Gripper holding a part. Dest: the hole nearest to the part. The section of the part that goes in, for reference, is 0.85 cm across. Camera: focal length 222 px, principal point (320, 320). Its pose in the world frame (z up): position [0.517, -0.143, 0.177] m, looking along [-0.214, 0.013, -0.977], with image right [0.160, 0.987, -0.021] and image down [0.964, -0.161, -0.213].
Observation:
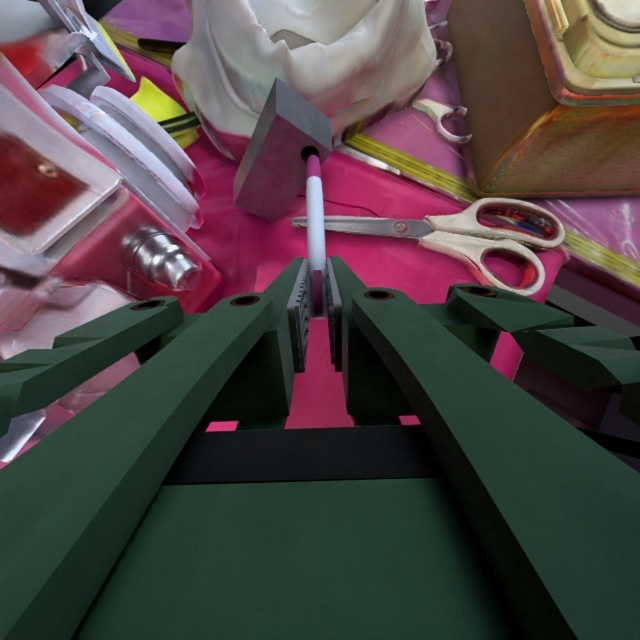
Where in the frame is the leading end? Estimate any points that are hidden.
(313, 157)
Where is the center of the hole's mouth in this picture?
(309, 154)
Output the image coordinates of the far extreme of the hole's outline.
(310, 162)
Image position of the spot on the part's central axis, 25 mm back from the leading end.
(314, 194)
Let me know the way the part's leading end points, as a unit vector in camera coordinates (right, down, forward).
[-0.04, -0.98, 0.21]
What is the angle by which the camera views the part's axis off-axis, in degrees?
41
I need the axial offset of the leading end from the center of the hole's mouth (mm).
2.7
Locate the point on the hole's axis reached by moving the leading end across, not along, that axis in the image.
(310, 158)
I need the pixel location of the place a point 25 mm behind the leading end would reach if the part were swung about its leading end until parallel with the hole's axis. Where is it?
(314, 194)
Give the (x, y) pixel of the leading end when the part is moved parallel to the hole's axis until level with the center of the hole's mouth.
(312, 154)
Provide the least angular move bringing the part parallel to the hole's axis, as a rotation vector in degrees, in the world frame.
[0, 0, 0]
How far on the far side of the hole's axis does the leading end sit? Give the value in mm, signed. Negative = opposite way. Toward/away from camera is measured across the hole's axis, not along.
-0.2
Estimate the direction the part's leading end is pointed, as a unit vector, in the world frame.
[-0.99, 0.12, 0.00]
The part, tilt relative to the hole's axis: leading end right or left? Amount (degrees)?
0°
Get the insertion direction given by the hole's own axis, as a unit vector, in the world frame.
[-0.99, 0.12, 0.00]
